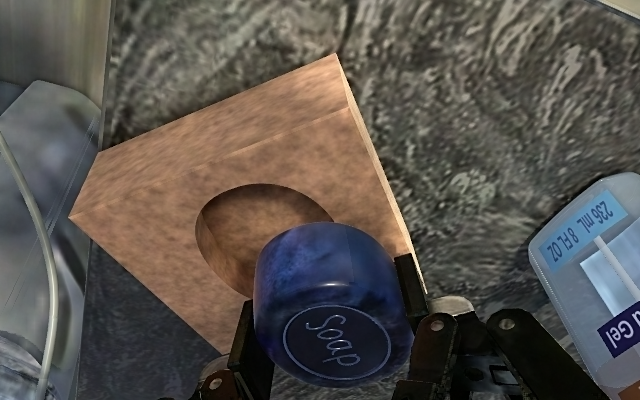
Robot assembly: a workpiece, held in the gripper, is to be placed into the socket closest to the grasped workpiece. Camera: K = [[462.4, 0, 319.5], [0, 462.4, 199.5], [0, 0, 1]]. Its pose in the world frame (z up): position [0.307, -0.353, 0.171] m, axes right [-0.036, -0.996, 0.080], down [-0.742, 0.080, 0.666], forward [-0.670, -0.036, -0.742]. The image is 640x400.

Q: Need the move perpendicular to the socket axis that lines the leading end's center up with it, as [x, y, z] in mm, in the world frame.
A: [5.3, 21.5, 0.0]
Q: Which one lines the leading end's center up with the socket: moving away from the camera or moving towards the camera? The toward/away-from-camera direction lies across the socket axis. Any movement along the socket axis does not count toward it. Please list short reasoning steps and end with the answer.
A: Leading end at x=330, y=281, socket at x=275, y=252
Gap along the axis ≈ 13.3 mm
Pushed straight in, it lands at x=327, y=256
Its miss has a component of 7.8 px away from the camera
Scale that way ≈ 1.58 px/mm
Offset = 7.8 / 1.58 = 4.9 mm
Answer: Towards
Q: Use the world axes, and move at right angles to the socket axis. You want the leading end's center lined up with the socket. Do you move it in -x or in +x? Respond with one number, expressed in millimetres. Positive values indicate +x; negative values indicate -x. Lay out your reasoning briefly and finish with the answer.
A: Move right ≈ -21.6 mm, along [-0.02, -1.00, 0.00]
Move away from the camera ≈ -4.9 mm, along [-1.00, 0.02, 0.00]
x: -21.6 × -0.02 + -4.9 × -1.0 = 5.3 mm
Answer: 5.3
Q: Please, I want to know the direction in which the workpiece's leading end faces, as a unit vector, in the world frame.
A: [0.00, 0.00, -1.00]
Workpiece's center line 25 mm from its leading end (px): x=337, y=336
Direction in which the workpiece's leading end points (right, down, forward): [-0.09, -0.67, 0.74]
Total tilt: 0 deg
